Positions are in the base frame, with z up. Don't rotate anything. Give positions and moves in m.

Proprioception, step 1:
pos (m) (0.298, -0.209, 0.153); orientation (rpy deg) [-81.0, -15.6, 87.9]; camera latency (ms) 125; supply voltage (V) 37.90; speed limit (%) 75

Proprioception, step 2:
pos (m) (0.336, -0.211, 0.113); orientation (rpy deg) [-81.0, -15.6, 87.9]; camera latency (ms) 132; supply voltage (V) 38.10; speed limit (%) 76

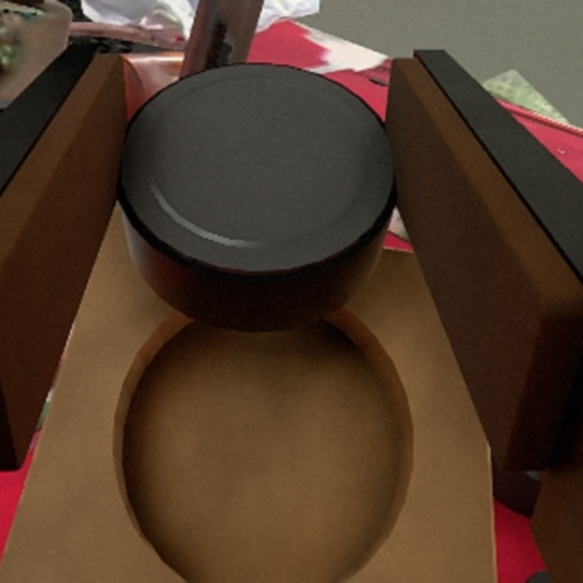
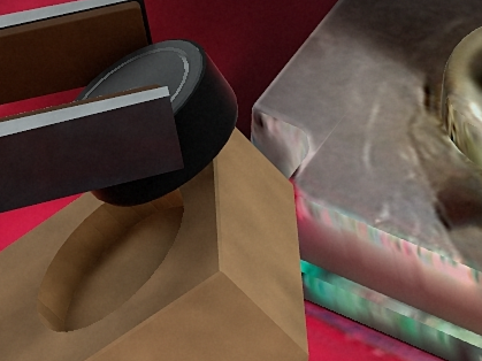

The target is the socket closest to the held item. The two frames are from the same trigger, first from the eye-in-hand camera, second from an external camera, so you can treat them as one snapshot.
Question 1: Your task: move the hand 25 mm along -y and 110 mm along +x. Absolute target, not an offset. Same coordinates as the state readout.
(0.446, -0.236, 0.113)

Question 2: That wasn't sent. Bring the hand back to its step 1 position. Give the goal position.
(0.298, -0.209, 0.153)

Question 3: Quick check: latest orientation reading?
[-81.0, -15.6, 87.9]
